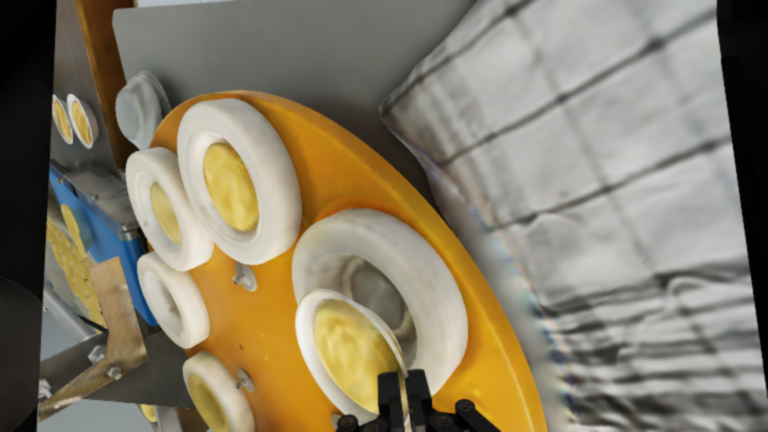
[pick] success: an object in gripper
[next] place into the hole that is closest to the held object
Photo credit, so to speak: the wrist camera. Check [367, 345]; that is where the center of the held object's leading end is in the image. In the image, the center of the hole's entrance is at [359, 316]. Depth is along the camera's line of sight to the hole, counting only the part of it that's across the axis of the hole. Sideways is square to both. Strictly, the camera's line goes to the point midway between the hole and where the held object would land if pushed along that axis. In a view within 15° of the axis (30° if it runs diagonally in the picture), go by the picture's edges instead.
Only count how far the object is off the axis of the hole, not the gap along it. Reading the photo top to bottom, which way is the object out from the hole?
Toward the bottom
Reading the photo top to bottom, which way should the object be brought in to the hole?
Toward the top
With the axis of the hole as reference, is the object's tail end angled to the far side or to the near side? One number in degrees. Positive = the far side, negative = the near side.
1
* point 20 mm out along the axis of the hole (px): [331, 337]
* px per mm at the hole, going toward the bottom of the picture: 2.0
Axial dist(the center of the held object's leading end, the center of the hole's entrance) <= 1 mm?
no
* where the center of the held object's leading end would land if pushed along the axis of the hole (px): [373, 340]
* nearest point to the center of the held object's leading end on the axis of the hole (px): [352, 321]
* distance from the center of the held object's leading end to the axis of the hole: 13.9 mm
